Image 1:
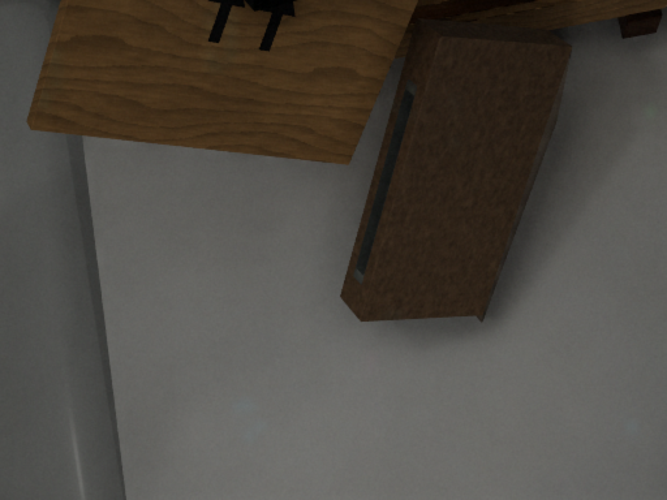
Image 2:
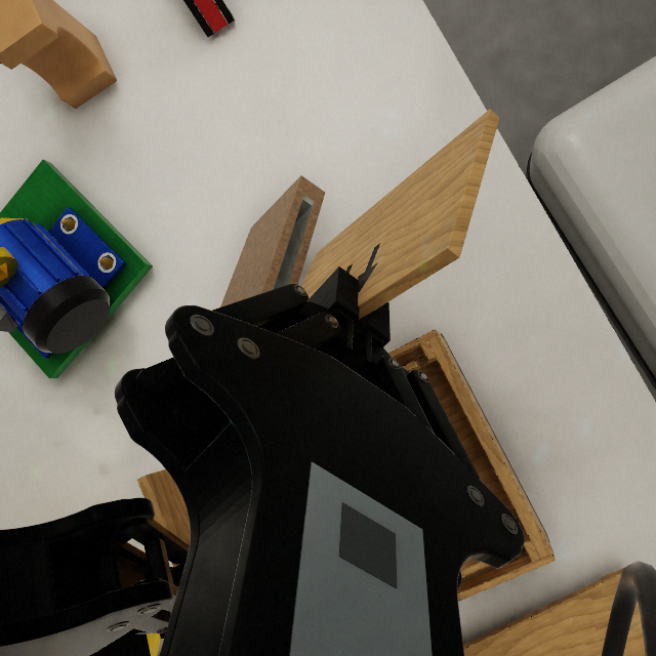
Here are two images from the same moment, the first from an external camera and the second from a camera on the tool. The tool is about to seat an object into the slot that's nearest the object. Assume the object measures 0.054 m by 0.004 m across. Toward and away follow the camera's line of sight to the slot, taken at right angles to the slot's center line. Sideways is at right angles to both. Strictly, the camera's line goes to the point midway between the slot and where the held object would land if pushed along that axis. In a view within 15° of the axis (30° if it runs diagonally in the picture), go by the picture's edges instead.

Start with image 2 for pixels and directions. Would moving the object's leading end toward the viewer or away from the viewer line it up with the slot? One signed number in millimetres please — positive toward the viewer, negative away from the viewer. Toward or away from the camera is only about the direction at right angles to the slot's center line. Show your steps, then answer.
Image 2: leading end at (296, 309), slot at (292, 249)
Image 1: leading end at (382, 74), slot at (383, 185)
Let g be the gap along the axis, d the offset away from image 2's camera, and s the offset downward in image 2
s ≈ 17.5 mm
In image 2 it looks -13.2 mm out along the axis: 0.73 g + 0.68 d - 0.03 s = -13.2
In image 1 it looks -29.1 mm across the axis (down is positive): 0.63 d - 0.78 s = -29.1
Solving: g = 5.5 mm, d = -24.5 mm
=> -24.5
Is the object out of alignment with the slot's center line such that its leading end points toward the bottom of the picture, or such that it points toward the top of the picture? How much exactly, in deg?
1 degree up
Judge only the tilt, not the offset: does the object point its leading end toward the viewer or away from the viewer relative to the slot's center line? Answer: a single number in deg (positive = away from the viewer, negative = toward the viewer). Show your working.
If it were straight, the object would be seen about 44° from end-on
It's seen about 38° from end-on
Its tail end leans 44 - 38 = 6° toward the viewer, so its leading end points away from the viewer
=> 6
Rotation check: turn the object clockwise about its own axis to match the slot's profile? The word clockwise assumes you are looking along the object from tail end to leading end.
no
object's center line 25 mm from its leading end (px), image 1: (302, 61)
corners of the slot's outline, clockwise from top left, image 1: (405, 88), (414, 96), (363, 276), (356, 267)
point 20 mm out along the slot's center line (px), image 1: (319, 184)
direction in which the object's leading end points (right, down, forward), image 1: [0.83, 0.05, 0.55]
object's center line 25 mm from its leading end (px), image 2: (334, 280)
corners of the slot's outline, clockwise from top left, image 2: (303, 199), (312, 205), (280, 306), (270, 299)
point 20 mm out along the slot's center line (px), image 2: (322, 222)
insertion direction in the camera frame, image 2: [-0.58, 0.41, 0.71]
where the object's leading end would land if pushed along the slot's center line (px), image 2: (287, 316)
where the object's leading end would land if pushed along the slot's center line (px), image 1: (401, 75)
